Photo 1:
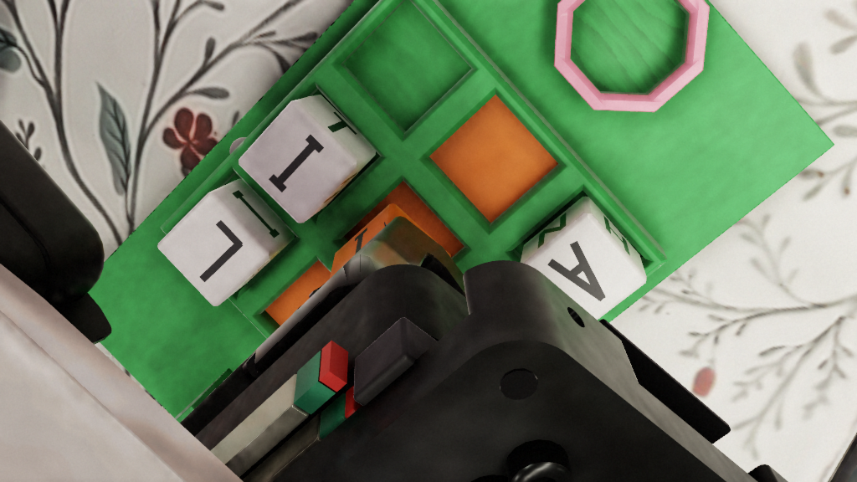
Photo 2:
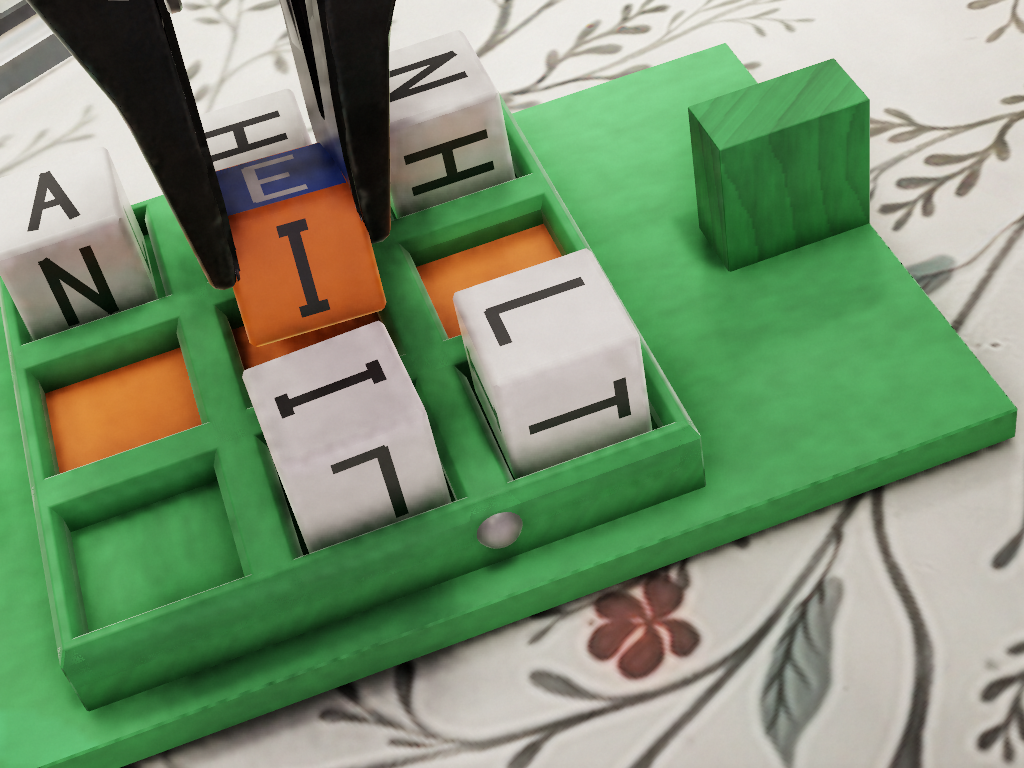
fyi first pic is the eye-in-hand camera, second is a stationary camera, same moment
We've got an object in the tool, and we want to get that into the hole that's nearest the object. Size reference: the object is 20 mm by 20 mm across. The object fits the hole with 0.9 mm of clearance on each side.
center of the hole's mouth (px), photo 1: (400, 245)
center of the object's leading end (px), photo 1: (393, 254)
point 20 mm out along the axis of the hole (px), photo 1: (382, 268)
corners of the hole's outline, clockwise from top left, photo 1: (333, 240), (401, 176), (469, 249), (399, 311)
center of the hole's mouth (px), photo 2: (307, 328)
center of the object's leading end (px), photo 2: (309, 302)
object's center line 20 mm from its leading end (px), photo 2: (274, 177)
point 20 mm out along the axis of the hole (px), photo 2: (272, 225)
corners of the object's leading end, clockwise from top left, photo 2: (235, 294), (363, 257), (389, 311), (252, 351)
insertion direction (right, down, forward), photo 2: [0.15, 0.69, 0.71]
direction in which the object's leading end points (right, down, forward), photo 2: [0.19, 0.85, 0.50]
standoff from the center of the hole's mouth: 4.3 mm
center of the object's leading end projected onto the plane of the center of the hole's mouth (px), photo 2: (316, 323)
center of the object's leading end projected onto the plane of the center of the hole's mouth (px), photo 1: (396, 250)

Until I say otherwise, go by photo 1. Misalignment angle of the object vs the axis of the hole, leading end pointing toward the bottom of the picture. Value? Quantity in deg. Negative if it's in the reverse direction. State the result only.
-13.0

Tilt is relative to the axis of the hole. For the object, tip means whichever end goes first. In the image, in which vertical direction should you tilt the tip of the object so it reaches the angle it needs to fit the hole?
Down

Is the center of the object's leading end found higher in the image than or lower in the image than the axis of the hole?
lower

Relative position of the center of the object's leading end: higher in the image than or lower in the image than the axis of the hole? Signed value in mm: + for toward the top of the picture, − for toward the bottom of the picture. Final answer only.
-1.2

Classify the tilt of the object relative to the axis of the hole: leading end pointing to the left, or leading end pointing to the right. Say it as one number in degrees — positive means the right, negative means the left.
-8.4

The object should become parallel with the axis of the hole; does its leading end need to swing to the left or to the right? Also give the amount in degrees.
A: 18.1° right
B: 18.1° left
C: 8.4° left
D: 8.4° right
D

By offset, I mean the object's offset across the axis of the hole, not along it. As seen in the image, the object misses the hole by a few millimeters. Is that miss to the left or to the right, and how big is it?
To the left, 1.0 mm

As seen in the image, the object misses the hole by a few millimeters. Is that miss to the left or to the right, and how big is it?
To the left, 1.0 mm
